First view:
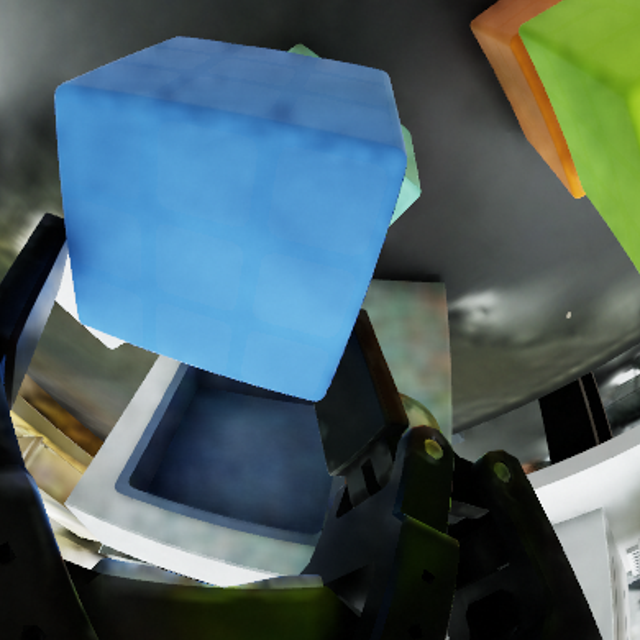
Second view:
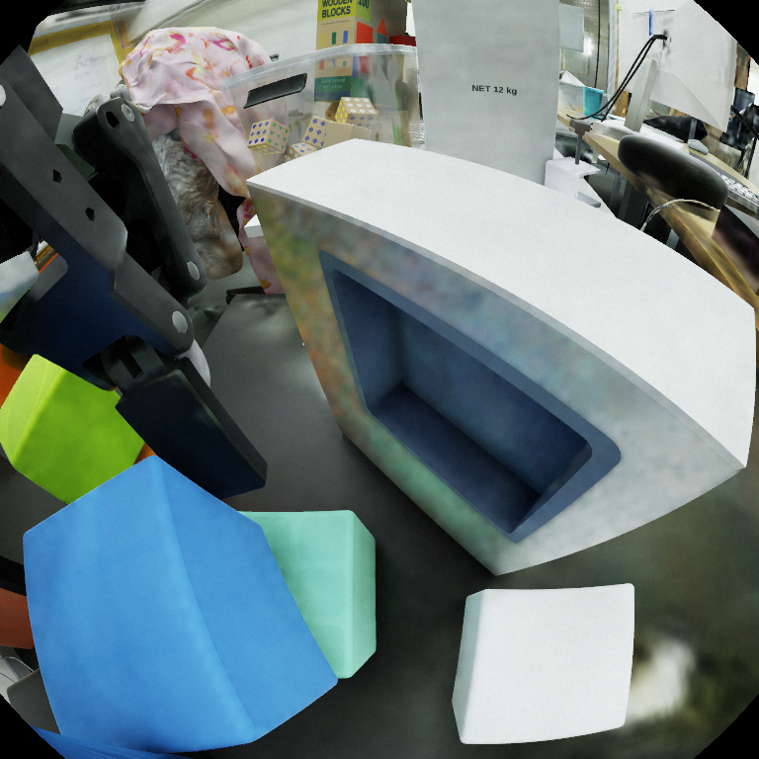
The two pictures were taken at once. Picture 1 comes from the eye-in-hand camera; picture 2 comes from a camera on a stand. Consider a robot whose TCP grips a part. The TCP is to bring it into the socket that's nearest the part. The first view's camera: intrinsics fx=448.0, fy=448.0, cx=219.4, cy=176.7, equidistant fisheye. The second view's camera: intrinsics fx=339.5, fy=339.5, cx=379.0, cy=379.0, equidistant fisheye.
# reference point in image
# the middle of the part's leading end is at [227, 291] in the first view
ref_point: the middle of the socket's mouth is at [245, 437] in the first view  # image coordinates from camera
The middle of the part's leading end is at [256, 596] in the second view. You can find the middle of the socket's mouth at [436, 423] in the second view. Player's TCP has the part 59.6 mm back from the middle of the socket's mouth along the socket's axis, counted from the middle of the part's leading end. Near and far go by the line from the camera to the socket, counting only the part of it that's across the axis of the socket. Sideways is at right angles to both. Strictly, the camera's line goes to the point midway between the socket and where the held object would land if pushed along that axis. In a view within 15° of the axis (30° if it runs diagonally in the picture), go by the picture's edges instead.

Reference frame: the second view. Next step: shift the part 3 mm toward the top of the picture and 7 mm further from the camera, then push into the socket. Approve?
Not yet. That move goes the wrong way. Tilt the part's tail end 12° toward the bottom of the picture and 4° nearer to the camera, pivoting on its leading end. Shift the part 3 mm toward the top of the picture and 7 mm nearer to the camera. Then push it straight in.
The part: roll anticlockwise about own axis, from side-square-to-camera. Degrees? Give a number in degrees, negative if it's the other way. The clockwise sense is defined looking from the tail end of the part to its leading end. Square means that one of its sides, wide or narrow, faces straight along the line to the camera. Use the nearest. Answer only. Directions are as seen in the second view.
12
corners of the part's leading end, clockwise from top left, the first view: [168, 212], [348, 258], [319, 406], [72, 323]
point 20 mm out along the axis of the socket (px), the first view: [238, 404]
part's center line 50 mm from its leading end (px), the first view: [248, 106]
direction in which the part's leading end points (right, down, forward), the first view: [-0.08, 0.88, 0.47]
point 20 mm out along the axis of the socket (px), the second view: [373, 480]
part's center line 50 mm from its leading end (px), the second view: [121, 644]
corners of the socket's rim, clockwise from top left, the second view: [329, 265], [606, 455], [507, 534], [365, 408]
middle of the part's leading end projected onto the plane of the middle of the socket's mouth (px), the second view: [438, 440]
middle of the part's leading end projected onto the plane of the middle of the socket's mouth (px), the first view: [247, 420]
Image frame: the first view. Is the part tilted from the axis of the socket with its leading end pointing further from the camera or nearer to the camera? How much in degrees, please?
further, 5°
